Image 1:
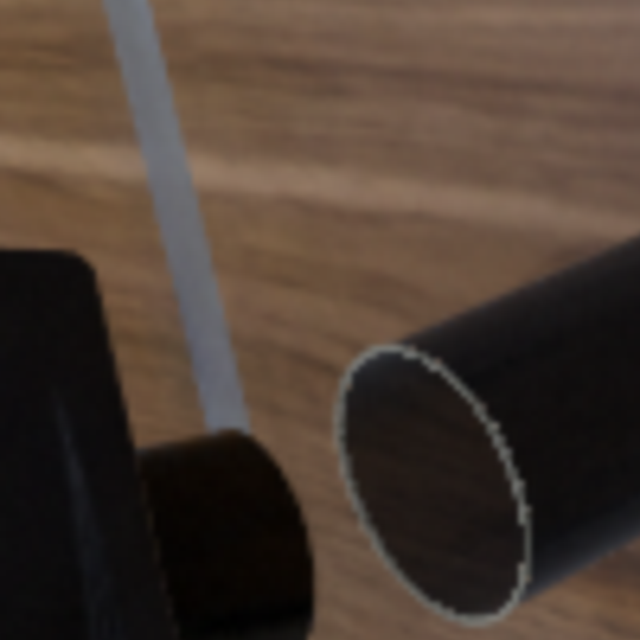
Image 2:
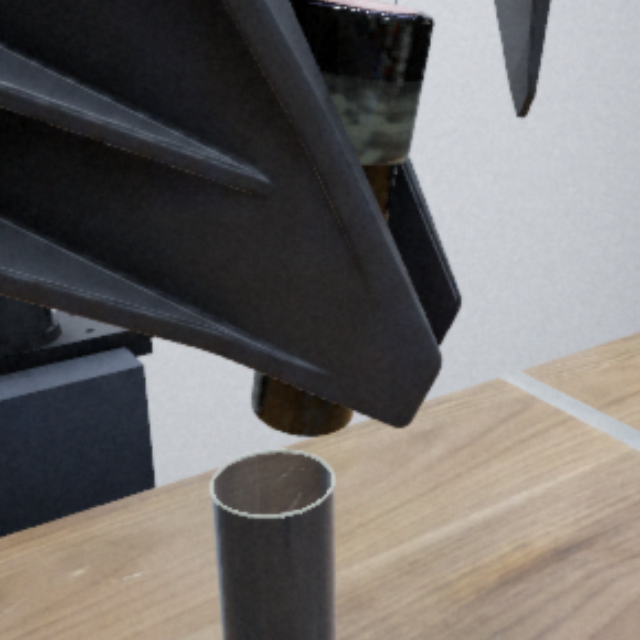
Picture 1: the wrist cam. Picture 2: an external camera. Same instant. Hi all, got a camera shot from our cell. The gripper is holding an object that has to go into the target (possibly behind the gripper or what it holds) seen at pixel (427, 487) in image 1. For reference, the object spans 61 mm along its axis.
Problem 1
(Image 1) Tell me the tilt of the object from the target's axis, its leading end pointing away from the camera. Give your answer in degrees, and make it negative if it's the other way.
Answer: -1
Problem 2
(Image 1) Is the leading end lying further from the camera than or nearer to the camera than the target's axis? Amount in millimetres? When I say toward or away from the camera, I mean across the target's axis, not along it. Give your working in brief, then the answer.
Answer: Image 1: leading end at (256, 549), target at (427, 487)
Image 2: leading end at (301, 408), target at (272, 480)
Let g be the gap along the axis, d the offset away from image 1's camera, and s the offset downward in image 1
s ≈ -1.1 mm
In image 1 it looks 11.5 mm out along the axis: 0.85 g + 0.53 d = 11.5
In image 2 it looks 5.0 mm across the axis (right is positive): 0.63 d - 0.78 s = 5.0
Solving: g = 9.4 mm, d = 6.6 mm
So: further, 6.6 mm
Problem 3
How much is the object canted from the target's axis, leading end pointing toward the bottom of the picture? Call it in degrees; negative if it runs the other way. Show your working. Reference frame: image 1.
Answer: Leading end at (256, 549)
10 mm back along its center line: (115, 583)
If it were straight, that would be at (126, 610)
The difference has a component of 29.7 px toward the top of the picture
At about 16.16 px/mm, that's 29.7 / 16.16 = 1.8 mm
Its rear end leans asin(1.8 / 10) = 10° that way, so its leading end points toward the bottom of the picture
So: 10
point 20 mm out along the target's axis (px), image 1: (168, 611)
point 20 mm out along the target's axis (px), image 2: (267, 359)
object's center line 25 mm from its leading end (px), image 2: (324, 259)
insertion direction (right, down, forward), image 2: [0.01, 0.95, 0.30]
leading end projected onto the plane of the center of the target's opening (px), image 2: (303, 463)
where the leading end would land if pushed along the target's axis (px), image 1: (372, 494)
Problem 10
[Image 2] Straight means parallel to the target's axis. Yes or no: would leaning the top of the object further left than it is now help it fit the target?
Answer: yes
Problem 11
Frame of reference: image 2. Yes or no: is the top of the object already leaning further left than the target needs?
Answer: no
